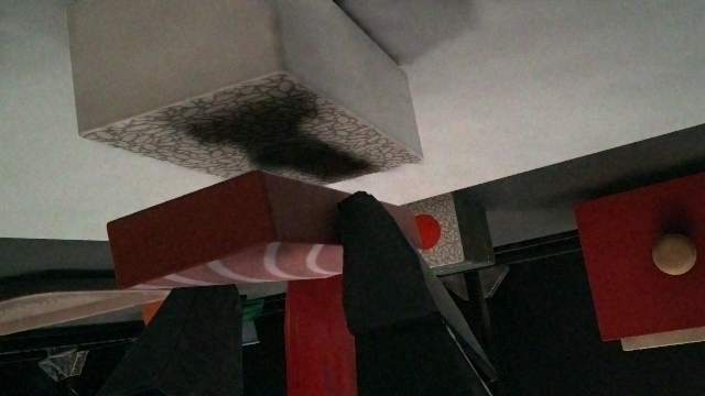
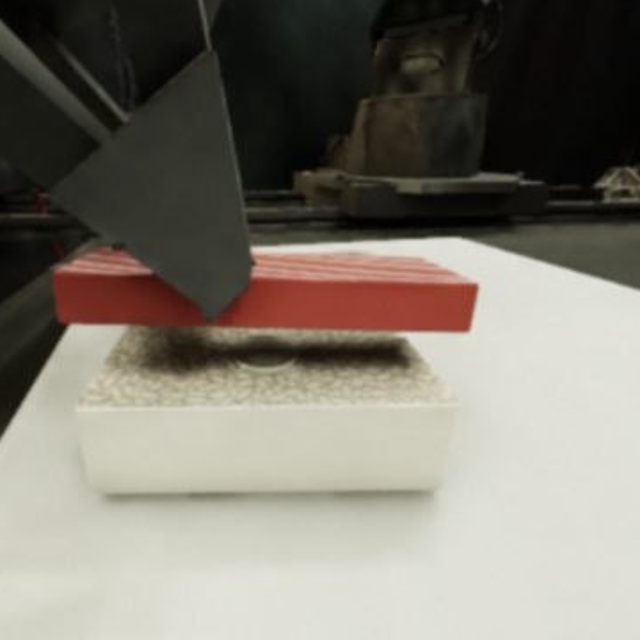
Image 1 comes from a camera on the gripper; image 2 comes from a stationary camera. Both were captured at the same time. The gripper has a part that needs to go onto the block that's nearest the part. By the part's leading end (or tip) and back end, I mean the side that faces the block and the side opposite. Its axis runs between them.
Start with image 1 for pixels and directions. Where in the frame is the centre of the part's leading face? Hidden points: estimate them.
[295, 214]
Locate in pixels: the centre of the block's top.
[287, 159]
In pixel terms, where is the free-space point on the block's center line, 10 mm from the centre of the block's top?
[295, 212]
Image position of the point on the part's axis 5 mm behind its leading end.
[302, 240]
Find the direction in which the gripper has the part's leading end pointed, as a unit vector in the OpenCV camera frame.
[-0.25, -0.95, 0.17]
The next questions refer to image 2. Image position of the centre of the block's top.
[264, 349]
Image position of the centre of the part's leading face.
[264, 307]
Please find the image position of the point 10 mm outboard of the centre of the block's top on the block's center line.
[264, 308]
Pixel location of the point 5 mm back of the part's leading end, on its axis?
[265, 284]
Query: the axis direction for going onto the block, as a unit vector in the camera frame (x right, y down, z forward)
[0.00, 0.94, 0.33]
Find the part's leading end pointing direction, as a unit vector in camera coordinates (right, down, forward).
[-0.03, 0.96, 0.27]
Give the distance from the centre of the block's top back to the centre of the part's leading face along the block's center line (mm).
10
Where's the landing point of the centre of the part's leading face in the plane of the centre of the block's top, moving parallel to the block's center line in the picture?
[264, 349]
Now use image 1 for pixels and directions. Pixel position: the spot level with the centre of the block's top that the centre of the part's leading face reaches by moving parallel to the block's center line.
[286, 159]
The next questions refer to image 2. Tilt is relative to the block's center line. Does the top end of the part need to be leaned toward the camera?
Yes
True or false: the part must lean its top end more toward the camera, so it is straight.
True
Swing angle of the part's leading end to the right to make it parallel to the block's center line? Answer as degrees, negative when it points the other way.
+2
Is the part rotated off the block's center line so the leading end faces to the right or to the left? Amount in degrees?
2° left
